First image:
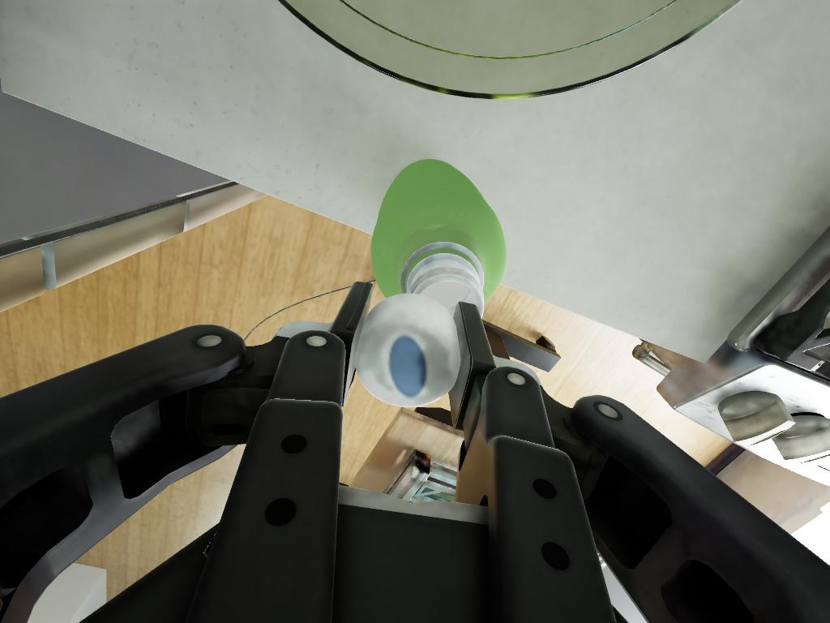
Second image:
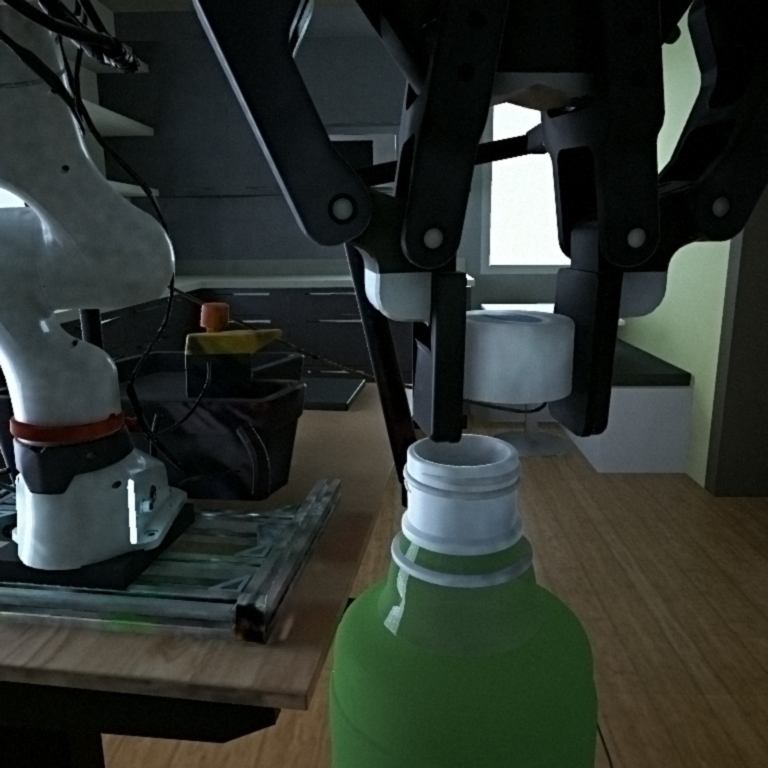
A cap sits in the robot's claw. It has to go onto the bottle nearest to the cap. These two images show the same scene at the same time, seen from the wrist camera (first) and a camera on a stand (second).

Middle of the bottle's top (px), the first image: (446, 310)
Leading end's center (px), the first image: (409, 336)
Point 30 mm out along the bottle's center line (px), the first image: (454, 361)
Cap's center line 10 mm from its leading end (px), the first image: (408, 353)
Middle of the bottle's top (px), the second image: (462, 449)
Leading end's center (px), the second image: (506, 387)
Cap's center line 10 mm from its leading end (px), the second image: (508, 346)
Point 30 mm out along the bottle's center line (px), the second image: (464, 321)
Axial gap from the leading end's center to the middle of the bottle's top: 13 mm
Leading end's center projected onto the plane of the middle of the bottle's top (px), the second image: (504, 440)
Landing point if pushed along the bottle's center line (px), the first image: (410, 316)
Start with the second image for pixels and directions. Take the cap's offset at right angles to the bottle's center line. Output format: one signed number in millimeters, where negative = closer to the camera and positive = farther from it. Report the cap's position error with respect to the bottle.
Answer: 8
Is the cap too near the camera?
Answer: No
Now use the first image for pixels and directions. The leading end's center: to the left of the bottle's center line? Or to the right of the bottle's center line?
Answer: Left
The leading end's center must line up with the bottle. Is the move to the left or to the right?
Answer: Right
